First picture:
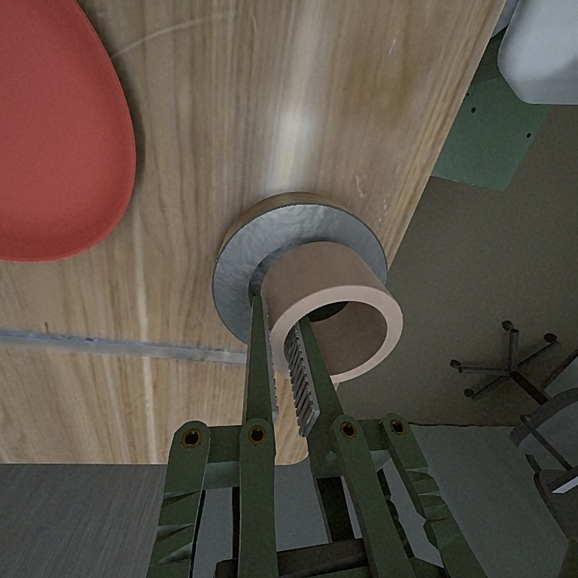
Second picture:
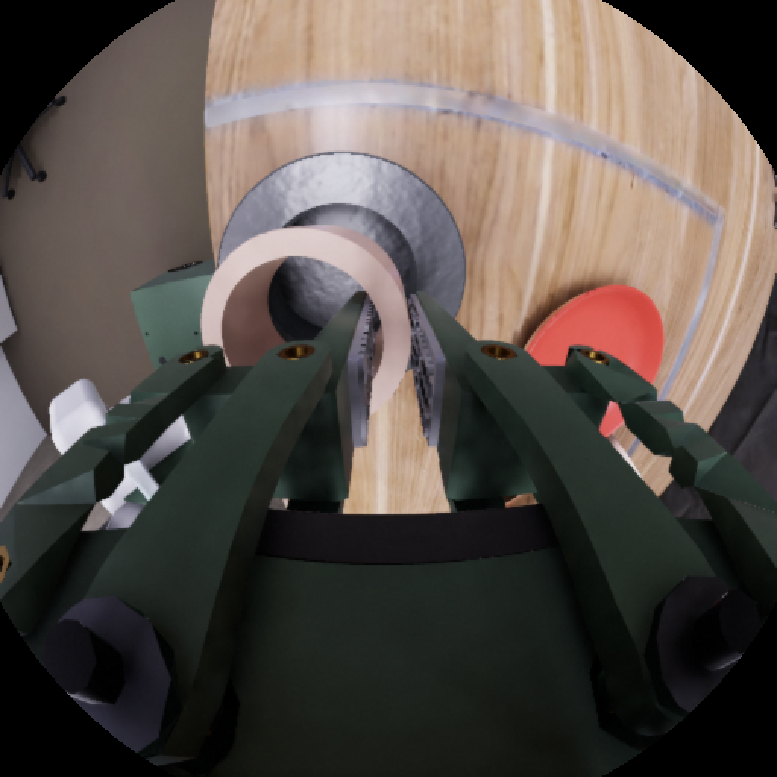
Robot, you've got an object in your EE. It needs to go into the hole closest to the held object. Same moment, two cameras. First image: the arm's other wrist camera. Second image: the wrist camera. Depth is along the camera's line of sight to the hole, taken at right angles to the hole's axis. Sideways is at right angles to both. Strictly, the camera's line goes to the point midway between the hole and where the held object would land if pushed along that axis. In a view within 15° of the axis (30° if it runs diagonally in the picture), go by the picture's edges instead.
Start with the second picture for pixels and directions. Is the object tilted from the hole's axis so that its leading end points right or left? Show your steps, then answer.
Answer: Leading end at [324, 304]
30 mm back along its center line: [310, 324]
If it were straight, that would be at [316, 329]
The difference has a component of 7.0 px left
At about 2.43 px/mm, that's 7.0 / 2.43 = 2.9 mm
Its rear end leans asin(2.9 / 30) = 6° that way, so its leading end points right
So: right

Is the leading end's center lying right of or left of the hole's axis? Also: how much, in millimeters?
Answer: left, 3.1 mm

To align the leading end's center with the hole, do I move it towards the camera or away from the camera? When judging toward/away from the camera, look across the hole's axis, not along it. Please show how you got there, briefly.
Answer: The second picture: leading end at [324, 304], hole at [337, 282]
The first picture: leading end at [315, 291], hole at [302, 293]
Let g be the gap along the axis, d the offset away from the second picture's camera, and s the offset to the right in the second picture
s ≈ -3.1 mm
In the second picture it looks 12.3 mm out along the axis: 0.28 g + 0.96 d + 0.03 s = 12.3
In the first picture it looks 1.4 mm out along the axis: 0.53 g - 0.58 d - 0.62 s = 1.4
Solving: g = 10.0 mm, d = 10.0 mm
So: towards
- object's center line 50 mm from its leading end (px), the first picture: [336, 342]
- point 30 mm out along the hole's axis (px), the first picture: [308, 316]
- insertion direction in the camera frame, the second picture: [-0.07, -0.58, 0.81]
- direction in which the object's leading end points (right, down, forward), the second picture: [0.00, -0.51, 0.86]
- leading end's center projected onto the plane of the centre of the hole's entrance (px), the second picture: [326, 298]
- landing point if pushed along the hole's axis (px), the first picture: [312, 284]
